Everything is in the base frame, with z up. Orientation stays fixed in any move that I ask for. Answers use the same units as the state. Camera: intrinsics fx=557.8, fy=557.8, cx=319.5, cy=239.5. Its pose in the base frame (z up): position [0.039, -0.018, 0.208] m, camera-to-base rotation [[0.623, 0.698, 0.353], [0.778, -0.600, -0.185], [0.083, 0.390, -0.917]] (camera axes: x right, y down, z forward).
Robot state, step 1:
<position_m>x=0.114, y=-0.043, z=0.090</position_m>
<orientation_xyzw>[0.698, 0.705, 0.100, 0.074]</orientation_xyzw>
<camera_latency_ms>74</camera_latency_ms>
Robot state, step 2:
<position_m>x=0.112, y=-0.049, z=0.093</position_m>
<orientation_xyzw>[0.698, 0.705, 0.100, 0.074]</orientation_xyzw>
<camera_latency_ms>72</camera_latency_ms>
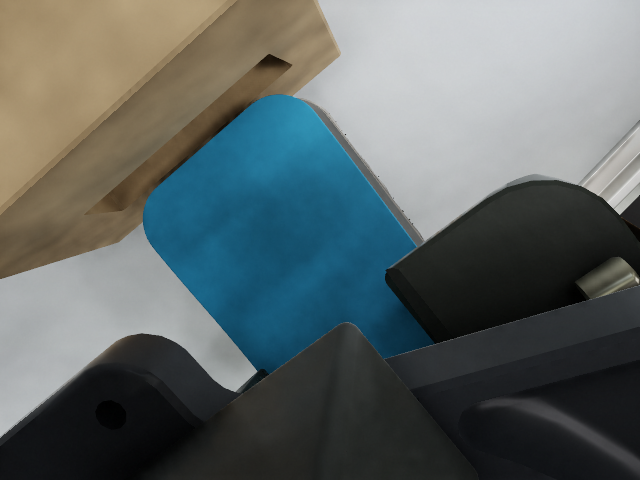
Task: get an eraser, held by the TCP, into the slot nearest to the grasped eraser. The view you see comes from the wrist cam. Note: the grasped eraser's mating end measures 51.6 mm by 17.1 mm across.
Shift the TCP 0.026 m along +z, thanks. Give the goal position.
x=0.112, y=-0.049, z=0.119

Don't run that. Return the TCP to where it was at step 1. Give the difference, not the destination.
x=0.002, y=0.006, z=-0.003
